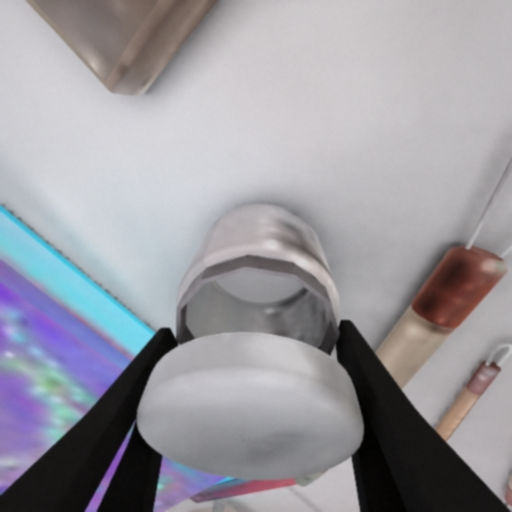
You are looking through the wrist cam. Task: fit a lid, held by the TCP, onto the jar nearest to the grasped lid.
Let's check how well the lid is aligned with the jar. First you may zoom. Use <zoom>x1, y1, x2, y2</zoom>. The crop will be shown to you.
<zoom>80, 190, 390, 500</zoom>
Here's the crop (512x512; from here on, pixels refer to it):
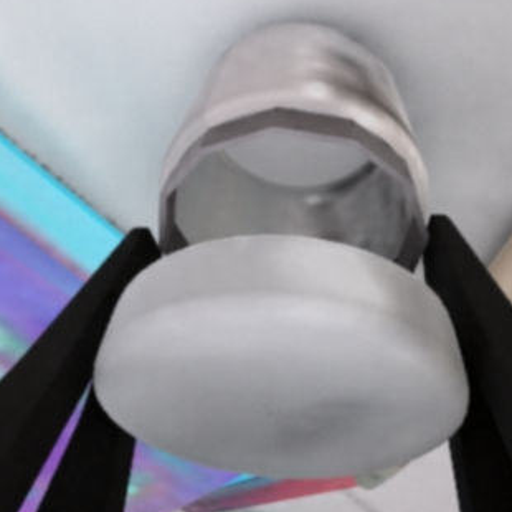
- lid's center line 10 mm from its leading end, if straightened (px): (278, 406)
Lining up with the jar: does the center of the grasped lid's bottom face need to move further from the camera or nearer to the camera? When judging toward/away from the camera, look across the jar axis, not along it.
nearer
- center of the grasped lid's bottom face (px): (282, 346)
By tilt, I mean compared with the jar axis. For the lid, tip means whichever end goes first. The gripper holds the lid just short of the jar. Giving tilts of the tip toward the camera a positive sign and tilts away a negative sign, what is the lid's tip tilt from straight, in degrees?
+4°
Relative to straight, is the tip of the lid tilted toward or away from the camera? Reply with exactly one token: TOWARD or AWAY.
TOWARD
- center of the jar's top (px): (290, 242)
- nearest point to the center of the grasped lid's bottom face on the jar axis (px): (285, 309)
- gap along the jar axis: 15 mm
